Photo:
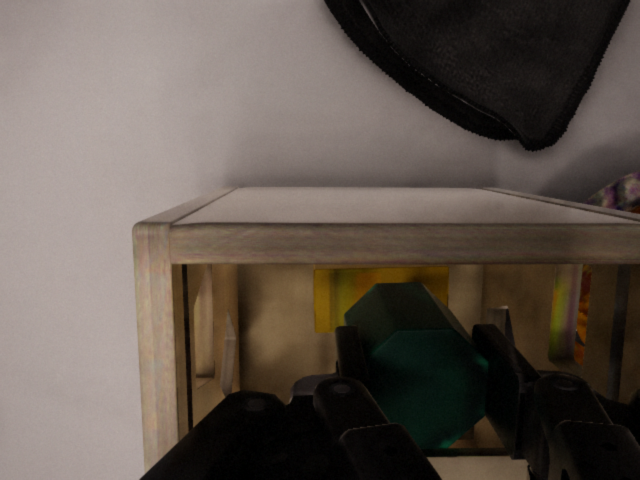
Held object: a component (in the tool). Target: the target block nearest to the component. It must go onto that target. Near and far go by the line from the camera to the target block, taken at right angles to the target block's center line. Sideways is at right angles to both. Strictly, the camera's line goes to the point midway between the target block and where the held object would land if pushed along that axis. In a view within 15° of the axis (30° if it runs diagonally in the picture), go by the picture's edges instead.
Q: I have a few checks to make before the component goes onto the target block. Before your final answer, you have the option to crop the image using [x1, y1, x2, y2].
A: [210, 150, 510, 450]
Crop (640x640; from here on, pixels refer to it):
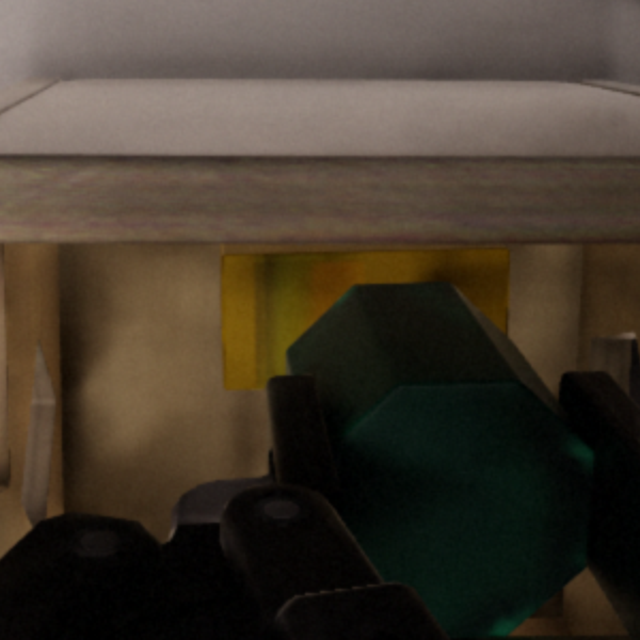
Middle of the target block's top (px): (366, 320)
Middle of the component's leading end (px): (398, 389)
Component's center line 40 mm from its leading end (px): (449, 514)
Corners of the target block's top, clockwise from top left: (220, 253), (511, 247), (508, 385), (223, 392)
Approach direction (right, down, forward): [-0.03, -0.16, 0.99]
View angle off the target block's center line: 18 deg
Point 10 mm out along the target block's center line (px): (373, 333)
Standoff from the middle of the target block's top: 47.5 mm
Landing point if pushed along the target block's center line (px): (358, 313)

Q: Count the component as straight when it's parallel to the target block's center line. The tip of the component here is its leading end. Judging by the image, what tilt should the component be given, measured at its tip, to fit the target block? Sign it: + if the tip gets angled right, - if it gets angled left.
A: -2°

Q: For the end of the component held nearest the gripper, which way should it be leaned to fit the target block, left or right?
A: right

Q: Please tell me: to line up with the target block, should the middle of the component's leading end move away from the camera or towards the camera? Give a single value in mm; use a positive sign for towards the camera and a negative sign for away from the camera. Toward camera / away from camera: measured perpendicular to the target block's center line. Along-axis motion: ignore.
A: -2.1
